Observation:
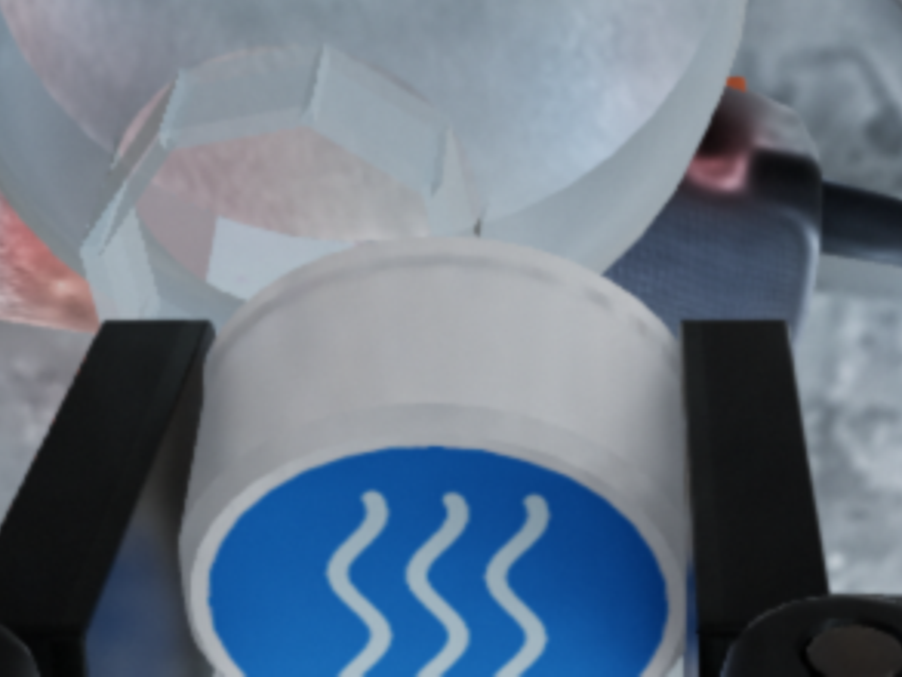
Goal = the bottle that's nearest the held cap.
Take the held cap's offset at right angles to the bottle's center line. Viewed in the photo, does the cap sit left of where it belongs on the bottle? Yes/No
No
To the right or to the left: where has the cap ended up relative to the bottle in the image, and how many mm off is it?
To the right, 12.2 mm
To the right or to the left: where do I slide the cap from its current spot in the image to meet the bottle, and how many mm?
To the left, 12.2 mm
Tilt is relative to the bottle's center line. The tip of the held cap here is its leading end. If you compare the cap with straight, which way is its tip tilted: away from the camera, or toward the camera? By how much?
Toward the camera, 15.4 degrees
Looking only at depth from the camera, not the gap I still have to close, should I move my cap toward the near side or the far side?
Toward the near side.
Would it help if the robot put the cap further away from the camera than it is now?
No
